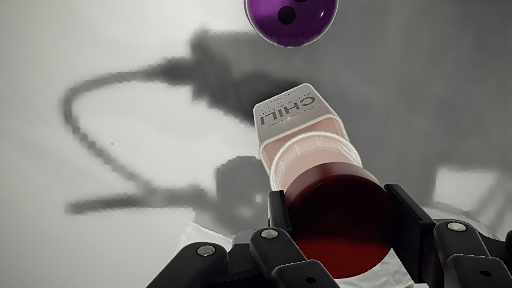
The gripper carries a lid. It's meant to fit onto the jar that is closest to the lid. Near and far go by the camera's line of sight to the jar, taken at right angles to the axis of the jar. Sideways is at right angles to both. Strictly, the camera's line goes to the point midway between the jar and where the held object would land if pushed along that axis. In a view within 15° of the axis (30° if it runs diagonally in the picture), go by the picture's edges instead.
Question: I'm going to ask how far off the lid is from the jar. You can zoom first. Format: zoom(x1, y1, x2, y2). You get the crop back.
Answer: zoom(230, 68, 450, 288)
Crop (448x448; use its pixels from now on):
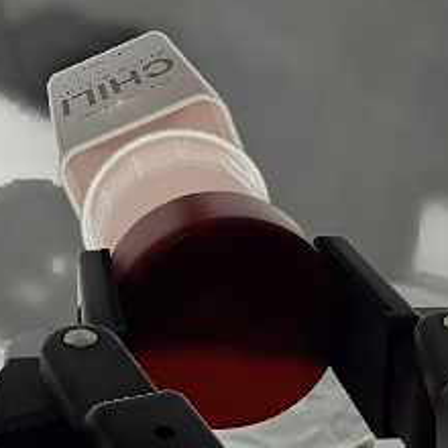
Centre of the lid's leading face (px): [210, 295]
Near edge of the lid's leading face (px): [168, 201]
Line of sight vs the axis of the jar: 27°
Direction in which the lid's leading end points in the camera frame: [-0.02, -0.27, 0.96]
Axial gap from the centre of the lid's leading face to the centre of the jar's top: 9 mm
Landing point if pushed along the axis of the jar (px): [201, 274]
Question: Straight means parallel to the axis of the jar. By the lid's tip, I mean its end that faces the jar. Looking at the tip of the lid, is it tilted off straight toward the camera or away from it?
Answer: Away
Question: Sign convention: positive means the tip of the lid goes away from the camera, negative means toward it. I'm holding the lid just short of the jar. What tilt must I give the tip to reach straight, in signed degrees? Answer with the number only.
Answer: -3
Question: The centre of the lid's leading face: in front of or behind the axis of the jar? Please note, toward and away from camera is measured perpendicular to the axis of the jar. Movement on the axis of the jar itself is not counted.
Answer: Behind
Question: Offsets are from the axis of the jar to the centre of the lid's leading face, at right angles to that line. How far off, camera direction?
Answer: 8 mm too far from the camera.
